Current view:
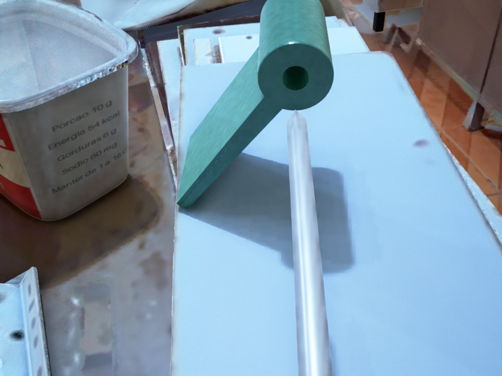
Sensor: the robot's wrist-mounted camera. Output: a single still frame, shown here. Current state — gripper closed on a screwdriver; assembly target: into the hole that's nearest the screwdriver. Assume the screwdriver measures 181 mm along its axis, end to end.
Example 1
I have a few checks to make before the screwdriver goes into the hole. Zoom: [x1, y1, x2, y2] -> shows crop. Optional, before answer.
[190, 50, 370, 230]
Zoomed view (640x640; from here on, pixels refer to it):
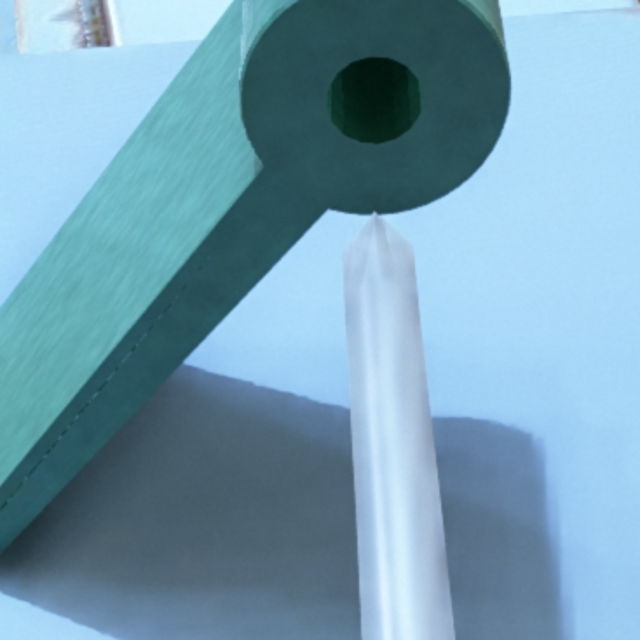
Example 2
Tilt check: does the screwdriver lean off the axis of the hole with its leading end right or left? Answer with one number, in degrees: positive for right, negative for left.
-1
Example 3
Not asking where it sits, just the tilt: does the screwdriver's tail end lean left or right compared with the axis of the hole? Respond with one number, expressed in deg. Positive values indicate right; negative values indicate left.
1
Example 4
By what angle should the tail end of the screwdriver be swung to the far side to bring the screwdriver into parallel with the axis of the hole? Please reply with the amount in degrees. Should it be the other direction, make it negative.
2
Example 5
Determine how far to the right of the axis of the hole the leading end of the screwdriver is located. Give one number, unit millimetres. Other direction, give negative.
-0.4
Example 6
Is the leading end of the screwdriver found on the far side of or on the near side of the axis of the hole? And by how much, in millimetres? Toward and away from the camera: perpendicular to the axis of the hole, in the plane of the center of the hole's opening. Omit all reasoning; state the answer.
Near side, 3.2 mm
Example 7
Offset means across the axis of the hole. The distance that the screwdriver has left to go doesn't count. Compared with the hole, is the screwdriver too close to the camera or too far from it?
Too close
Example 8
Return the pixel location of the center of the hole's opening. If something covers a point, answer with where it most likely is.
(374, 100)
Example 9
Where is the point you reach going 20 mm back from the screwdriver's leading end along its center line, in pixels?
(386, 373)
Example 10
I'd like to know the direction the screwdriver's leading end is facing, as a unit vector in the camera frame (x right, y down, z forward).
[0.03, -0.60, 0.80]
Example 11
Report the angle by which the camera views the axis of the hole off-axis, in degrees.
29°
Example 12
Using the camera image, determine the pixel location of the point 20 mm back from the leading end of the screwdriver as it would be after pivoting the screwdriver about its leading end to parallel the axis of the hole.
(383, 384)
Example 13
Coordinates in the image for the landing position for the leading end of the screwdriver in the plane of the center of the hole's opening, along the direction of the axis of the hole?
(367, 65)
